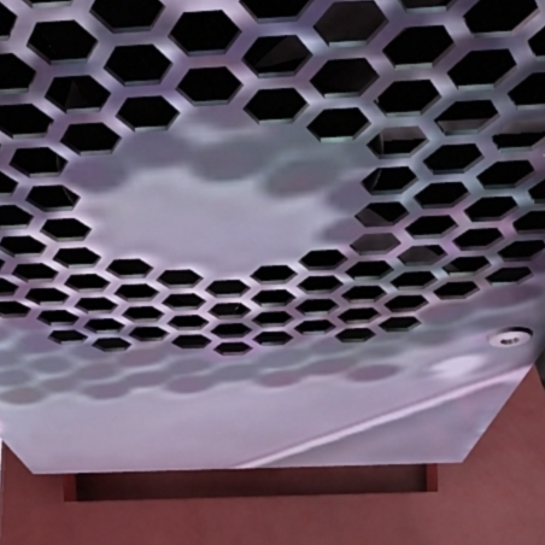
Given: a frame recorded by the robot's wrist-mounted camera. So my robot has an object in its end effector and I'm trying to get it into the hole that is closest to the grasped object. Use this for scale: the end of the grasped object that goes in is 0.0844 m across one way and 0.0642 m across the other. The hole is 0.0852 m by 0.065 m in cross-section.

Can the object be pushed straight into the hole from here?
Not yet. Tilt the object's rear end 5° towards the camera, pivoting on its leading end. Then slide it straight in.
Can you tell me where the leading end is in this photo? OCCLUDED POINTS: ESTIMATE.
(238, 319)
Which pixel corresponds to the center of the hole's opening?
(242, 358)
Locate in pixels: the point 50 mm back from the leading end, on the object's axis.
(229, 192)
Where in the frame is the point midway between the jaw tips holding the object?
(231, 246)
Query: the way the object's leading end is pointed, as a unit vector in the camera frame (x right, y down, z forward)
[0.09, 0.42, 0.90]
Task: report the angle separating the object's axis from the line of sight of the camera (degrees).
24°
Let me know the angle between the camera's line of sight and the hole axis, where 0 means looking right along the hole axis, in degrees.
17°
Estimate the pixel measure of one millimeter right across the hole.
4.2
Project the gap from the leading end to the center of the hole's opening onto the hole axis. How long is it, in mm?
27.4 mm
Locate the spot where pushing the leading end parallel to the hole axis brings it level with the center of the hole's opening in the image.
(242, 357)
